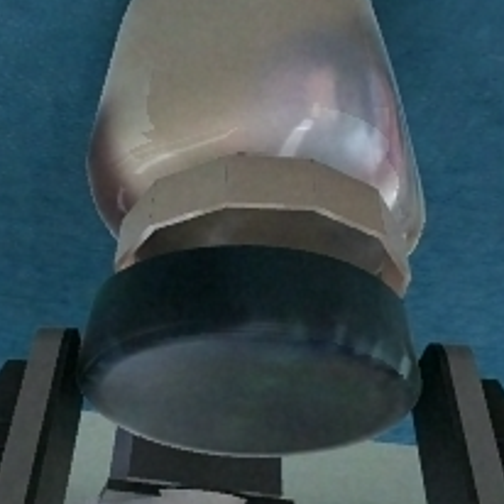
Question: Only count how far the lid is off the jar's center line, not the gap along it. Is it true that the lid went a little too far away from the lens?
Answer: Yes
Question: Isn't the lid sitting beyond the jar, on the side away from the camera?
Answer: Yes
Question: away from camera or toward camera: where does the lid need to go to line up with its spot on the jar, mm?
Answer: toward camera, 5 mm
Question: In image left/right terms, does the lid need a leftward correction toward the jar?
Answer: No
